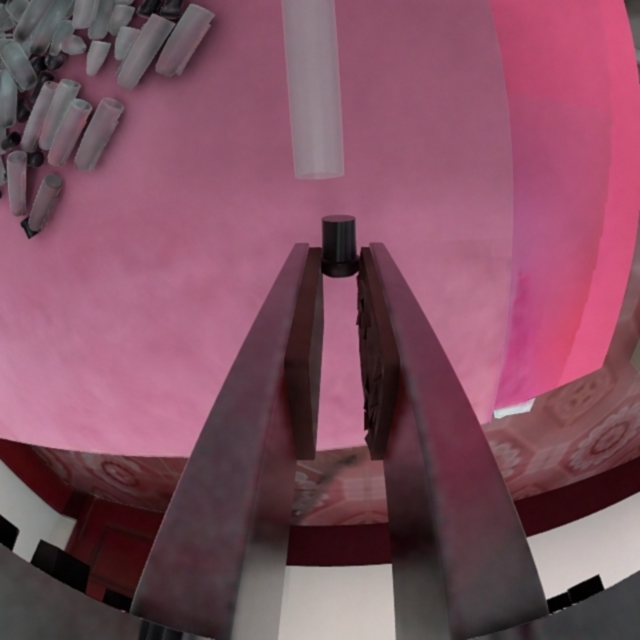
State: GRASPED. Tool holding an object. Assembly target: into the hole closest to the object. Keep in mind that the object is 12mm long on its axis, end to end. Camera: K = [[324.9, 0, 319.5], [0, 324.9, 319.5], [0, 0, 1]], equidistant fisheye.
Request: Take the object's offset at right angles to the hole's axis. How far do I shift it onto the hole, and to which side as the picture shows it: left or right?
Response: 3.3 mm to the left
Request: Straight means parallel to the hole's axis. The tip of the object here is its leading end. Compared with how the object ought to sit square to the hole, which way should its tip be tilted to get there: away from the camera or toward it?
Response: Toward it
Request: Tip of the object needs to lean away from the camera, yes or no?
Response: No
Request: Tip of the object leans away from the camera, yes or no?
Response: Yes
